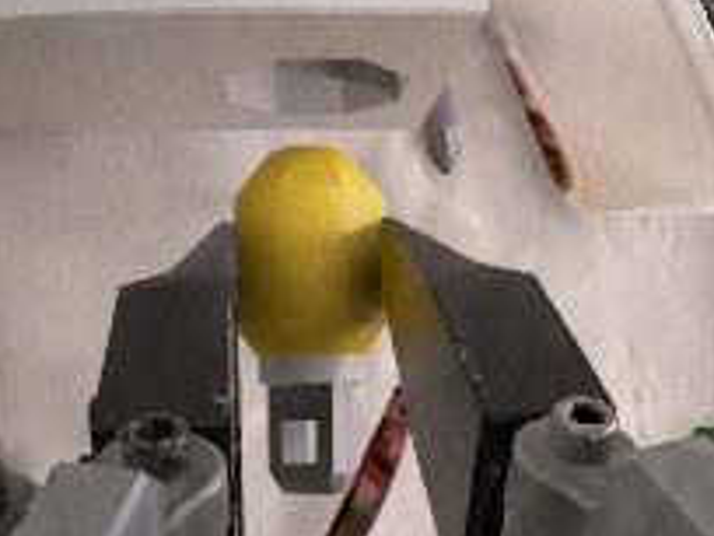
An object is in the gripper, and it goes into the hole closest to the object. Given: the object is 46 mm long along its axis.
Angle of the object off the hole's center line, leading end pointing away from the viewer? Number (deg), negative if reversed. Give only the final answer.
1

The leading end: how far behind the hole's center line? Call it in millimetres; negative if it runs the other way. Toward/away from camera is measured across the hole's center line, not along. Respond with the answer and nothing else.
-1.5

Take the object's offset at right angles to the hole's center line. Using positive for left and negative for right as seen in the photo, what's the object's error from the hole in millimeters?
+1.6 mm

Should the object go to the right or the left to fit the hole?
It should go to the right.

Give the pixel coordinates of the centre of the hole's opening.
[315, 89]

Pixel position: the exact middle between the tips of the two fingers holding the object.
[305, 236]

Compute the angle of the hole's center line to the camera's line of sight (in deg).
72 deg

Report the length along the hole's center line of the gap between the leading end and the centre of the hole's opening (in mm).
10.0 mm

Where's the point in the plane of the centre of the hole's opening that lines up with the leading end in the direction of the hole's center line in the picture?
[304, 85]
